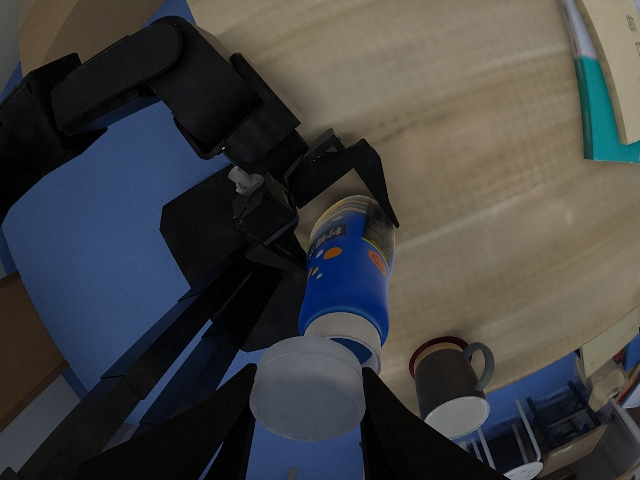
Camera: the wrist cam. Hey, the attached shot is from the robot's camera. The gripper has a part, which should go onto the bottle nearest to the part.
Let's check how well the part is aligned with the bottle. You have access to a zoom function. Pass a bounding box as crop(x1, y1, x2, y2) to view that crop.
crop(200, 240, 440, 480)
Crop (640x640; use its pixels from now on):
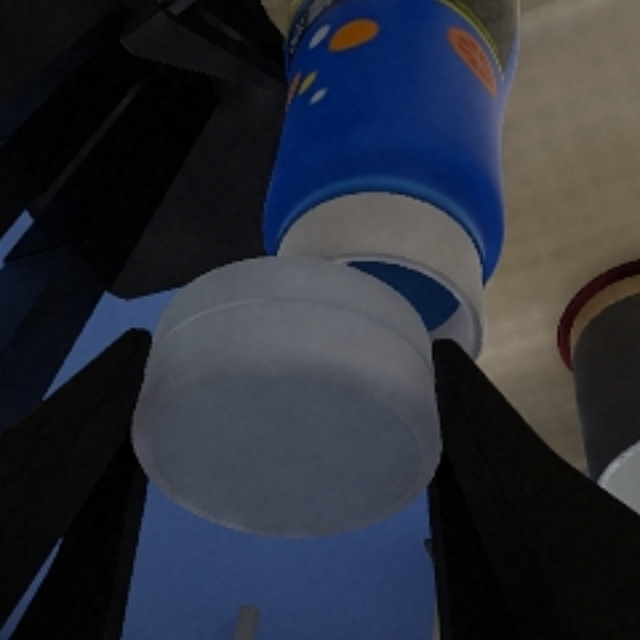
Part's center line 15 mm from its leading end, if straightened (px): (274, 434)
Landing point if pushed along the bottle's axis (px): (297, 337)
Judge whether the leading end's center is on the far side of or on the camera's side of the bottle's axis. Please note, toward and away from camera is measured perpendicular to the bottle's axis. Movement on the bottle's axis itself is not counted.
Far side
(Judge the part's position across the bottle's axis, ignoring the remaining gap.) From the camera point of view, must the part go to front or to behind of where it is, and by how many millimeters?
To front, 2 mm
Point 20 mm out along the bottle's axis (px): (358, 436)
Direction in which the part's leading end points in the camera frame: [0.02, -0.31, 0.95]
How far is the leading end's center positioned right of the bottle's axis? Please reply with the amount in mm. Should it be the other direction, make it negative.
-11
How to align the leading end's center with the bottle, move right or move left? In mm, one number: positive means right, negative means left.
11
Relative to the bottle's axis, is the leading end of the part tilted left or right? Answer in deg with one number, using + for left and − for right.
6
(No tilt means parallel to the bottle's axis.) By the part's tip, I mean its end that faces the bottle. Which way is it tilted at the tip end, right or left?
left
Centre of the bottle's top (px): (371, 338)
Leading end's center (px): (292, 360)
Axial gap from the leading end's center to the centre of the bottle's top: 5 mm
